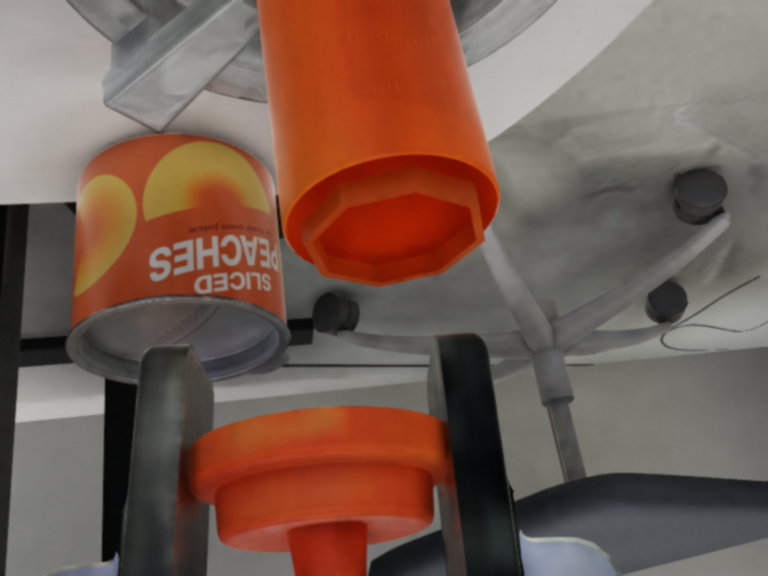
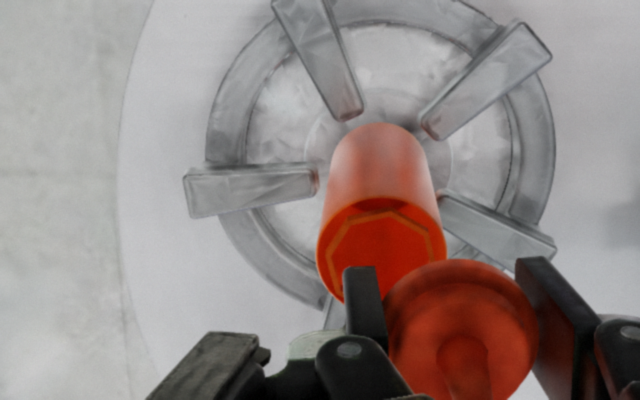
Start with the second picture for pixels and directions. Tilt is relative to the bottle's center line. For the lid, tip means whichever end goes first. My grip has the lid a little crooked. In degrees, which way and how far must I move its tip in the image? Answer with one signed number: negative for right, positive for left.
-4°
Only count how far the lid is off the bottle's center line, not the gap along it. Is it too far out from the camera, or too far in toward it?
Too far out from the camera, 4 mm.
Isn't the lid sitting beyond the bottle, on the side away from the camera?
Yes
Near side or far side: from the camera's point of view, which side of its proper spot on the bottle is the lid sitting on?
Far side
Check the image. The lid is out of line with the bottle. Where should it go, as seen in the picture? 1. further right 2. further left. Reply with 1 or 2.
2
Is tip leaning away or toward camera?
away
